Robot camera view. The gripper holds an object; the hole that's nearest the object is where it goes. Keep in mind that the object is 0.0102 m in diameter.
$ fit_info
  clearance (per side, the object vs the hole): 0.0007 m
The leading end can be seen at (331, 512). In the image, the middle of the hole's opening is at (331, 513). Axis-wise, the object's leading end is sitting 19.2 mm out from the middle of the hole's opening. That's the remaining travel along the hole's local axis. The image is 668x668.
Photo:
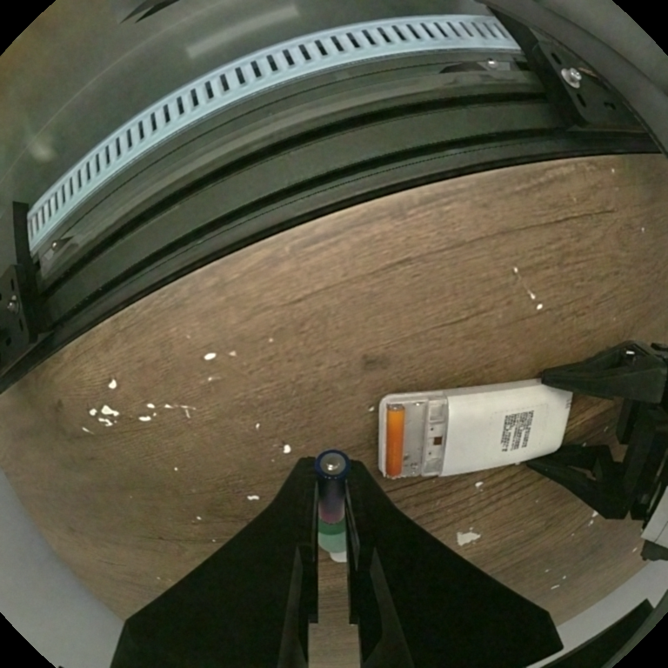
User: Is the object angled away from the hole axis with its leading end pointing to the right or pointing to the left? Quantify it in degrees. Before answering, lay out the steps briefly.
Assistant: Leading end at (331, 512)
30 mm back along its center line: (332, 482)
If it were straight, that would be at (324, 480)
The difference has a component of 7.5 px to the right
At about 3.1 px/mm, that's 7.5 / 3.1 = 2.4 mm
Its rear end leans asin(2.4 / 30) = 5° that way, so its leading end points to the left
Answer: Left, 5°

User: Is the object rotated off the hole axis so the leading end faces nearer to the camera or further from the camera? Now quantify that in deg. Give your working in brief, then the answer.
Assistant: Leading end at (331, 512)
30 mm back along its center line: (332, 482)
If it were straight, that would be at (324, 480)
The difference has a component of 4.1 px nearer to the camera
At about 2.65 px/mm, that's 4.1 / 2.65 = 1.5 mm
Its rear end leans asin(1.5 / 30) = 3° that way, so its leading end points further from the camera
Answer: Further, 3°

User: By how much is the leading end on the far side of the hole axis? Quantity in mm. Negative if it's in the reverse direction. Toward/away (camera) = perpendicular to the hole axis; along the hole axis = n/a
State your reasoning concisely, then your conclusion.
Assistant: Leading end at (331, 512), hole at (331, 513)
Gap along the axis ≈ 19.2 mm
Pushed straight in, it lands at (335, 526)
Its miss has a component of 14.2 px nearer to the camera
Scale that way ≈ 1.92 px/mm
Offset = 14.2 / 1.92 = 7.4 mm
Answer: -7.4

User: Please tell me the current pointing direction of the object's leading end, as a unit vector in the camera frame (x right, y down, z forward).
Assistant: [-0.01, 0.80, 0.60]
